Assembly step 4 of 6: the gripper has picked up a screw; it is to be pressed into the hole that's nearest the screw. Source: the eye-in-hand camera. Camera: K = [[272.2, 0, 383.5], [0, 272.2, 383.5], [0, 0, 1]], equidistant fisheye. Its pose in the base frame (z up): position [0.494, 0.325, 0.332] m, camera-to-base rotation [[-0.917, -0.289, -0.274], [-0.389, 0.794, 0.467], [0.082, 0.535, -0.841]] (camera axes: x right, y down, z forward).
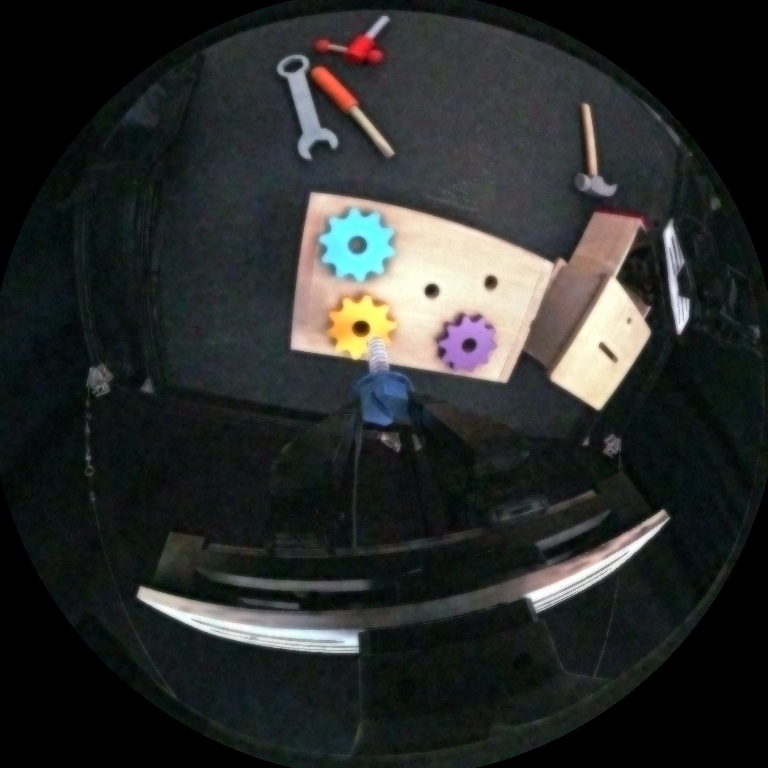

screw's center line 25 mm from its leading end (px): (378, 366)
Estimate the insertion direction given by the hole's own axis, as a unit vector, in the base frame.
[0.00, 0.00, -1.00]
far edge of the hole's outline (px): (361, 337)
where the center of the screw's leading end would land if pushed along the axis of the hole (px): (373, 329)
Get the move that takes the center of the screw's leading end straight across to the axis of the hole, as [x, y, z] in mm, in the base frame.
[8.7, 3.0, 0.0]
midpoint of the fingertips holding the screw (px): (383, 400)
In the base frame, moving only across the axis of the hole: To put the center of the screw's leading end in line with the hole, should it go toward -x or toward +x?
+x
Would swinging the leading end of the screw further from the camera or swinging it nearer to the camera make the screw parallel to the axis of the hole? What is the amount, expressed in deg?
14° further
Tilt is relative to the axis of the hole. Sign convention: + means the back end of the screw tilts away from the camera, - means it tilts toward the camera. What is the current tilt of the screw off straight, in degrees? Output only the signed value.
+14
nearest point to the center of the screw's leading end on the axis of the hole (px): (361, 341)
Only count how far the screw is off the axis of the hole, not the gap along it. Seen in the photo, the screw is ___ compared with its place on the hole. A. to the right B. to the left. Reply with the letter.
A
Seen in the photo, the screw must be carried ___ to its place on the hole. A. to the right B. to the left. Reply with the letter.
B
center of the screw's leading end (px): (374, 342)
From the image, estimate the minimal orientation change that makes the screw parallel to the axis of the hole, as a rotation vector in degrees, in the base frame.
[12, 7, 0]
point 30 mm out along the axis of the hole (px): (361, 345)
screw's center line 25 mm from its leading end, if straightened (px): (377, 358)
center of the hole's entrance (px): (361, 329)
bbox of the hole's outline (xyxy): [352, 320, 369, 337]
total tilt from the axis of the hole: 14°
